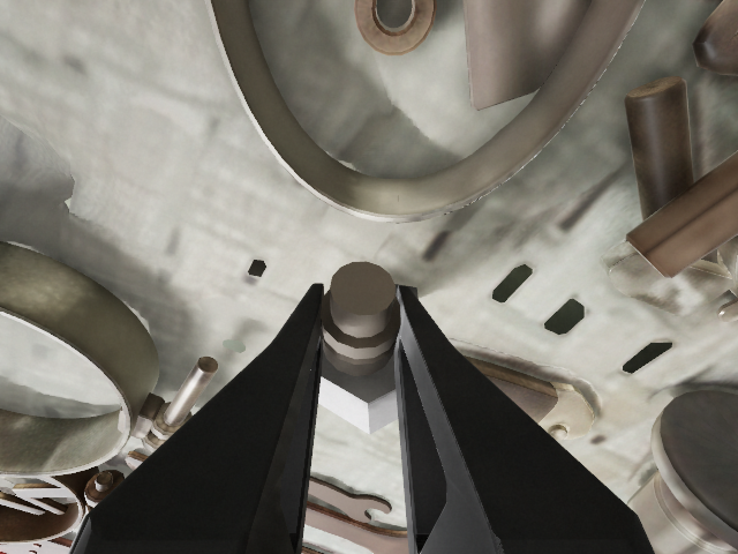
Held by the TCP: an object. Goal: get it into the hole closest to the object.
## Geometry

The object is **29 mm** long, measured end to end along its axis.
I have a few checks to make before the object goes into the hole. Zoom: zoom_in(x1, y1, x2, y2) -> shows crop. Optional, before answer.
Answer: zoom_in(260, 240, 470, 450)
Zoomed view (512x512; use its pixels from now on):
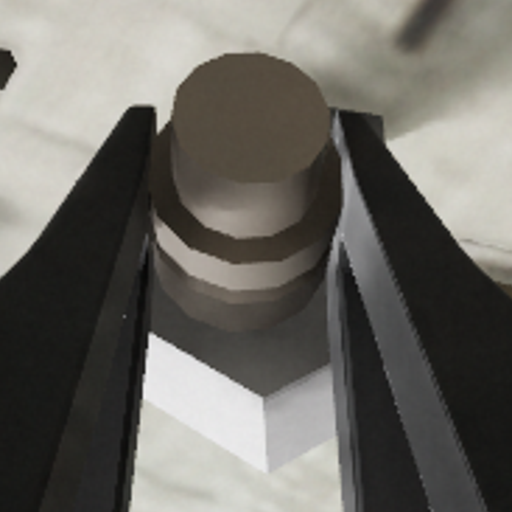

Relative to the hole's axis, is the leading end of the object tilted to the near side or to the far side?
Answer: Far side

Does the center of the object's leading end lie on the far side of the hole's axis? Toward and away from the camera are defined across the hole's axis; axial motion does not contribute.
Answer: No

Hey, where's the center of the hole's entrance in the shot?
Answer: (267, 248)

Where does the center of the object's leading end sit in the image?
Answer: (240, 247)

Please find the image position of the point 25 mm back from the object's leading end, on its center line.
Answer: (251, 136)

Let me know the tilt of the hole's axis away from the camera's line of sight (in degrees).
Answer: 32°

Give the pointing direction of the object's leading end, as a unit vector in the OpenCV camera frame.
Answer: [-0.07, 0.59, 0.81]

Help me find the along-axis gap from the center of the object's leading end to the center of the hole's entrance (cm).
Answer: 0.40 cm

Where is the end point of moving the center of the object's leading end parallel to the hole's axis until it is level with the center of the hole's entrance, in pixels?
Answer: (241, 264)

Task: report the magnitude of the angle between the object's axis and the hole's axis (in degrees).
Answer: 8°
